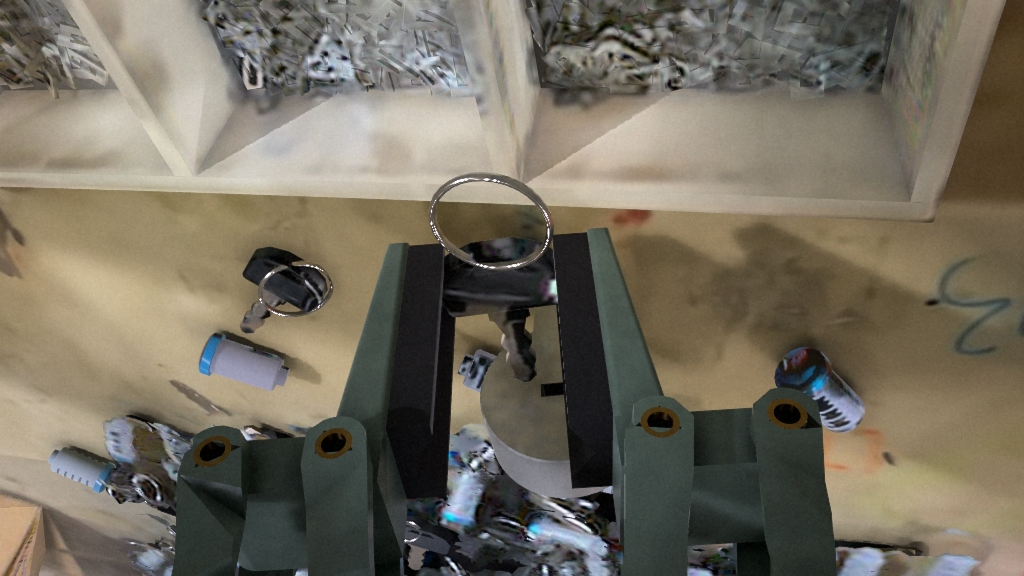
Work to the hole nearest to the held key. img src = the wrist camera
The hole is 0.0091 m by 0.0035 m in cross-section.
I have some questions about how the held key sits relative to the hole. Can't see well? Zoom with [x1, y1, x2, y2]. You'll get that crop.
[440, 310, 600, 470]
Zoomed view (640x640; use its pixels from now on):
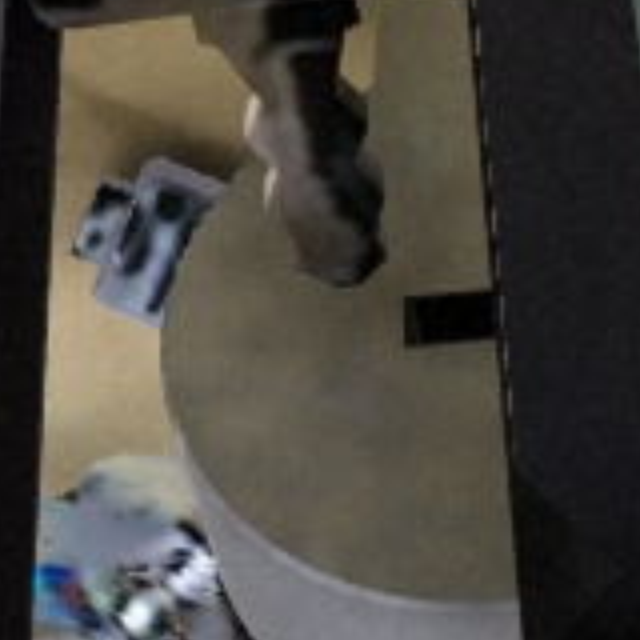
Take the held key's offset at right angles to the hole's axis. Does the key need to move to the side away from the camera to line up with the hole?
No
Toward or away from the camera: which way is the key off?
Away from the camera
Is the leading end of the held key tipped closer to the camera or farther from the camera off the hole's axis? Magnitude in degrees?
farther, 6 degrees
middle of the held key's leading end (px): [347, 273]
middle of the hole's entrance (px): [483, 314]
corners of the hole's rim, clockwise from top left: [412, 299], [551, 286], [555, 330], [414, 343]
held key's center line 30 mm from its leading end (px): [279, 20]
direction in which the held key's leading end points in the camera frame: [0.15, 0.58, 0.80]
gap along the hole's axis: 1.0 mm
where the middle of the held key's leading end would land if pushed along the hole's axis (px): [349, 282]
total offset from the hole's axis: 9.4 mm
